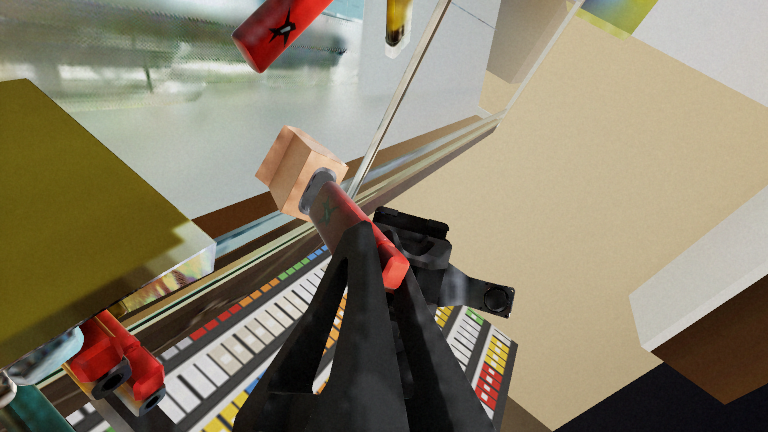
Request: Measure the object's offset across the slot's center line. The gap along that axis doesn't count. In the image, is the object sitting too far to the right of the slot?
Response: No
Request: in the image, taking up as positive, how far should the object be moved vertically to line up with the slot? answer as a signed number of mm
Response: -3.9 mm
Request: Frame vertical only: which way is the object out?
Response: Toward the top
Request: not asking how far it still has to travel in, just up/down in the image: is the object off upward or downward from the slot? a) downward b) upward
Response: b
